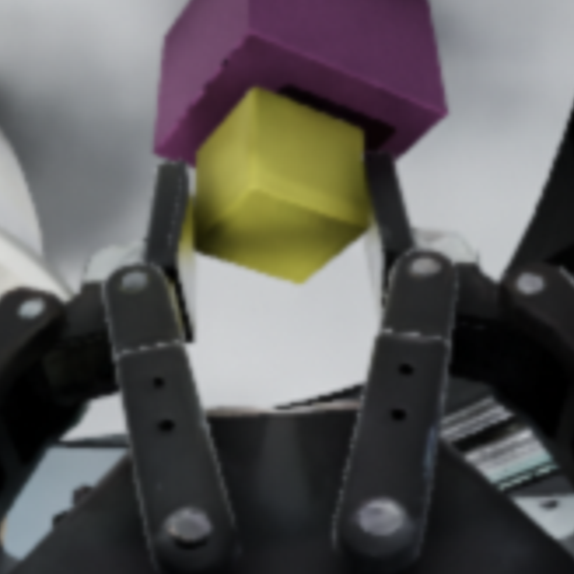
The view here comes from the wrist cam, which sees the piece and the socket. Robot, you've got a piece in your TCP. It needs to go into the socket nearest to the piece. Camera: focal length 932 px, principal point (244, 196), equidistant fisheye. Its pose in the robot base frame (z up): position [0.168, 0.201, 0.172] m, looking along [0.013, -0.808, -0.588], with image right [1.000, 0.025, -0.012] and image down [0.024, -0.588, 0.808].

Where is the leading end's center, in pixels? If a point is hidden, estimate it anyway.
(278, 139)
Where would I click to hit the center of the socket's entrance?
(309, 142)
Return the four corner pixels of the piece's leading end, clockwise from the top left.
(254, 81), (365, 127), (300, 189), (194, 150)
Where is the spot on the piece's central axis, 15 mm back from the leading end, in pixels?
(278, 192)
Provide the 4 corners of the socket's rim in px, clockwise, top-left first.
(285, 82), (399, 128), (330, 194), (222, 155)
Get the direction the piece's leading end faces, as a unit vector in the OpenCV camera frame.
[0.02, -0.81, 0.58]
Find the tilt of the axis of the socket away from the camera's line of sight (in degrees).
51
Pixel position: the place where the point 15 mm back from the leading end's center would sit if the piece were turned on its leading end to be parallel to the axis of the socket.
(279, 192)
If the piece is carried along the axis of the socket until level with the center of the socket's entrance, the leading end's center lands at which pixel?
(278, 134)
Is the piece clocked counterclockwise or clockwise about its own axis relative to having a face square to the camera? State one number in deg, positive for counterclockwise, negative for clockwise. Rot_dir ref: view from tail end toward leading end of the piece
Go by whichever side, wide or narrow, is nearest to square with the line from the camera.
-31
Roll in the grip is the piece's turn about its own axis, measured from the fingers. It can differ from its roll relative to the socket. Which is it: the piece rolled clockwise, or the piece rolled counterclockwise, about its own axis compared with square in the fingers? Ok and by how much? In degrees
34° clockwise
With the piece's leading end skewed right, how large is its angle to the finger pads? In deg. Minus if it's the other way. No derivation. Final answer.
2
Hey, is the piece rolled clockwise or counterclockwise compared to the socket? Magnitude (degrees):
1° clockwise
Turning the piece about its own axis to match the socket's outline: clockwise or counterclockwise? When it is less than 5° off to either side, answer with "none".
none
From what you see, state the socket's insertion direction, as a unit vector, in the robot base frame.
[0.00, 0.00, -1.00]
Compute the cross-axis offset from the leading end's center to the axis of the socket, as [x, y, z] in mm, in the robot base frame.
[7.3, -2.6, 0.0]
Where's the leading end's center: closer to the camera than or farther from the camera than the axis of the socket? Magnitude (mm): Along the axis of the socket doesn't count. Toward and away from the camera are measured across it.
3.2 mm closer
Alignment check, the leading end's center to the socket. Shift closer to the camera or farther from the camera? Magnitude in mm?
3.2 mm farther
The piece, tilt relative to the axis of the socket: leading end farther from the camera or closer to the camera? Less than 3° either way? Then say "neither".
neither
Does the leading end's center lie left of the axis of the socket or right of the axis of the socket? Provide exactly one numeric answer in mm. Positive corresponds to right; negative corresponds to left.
-7.0
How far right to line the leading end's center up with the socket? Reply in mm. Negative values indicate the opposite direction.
7.0
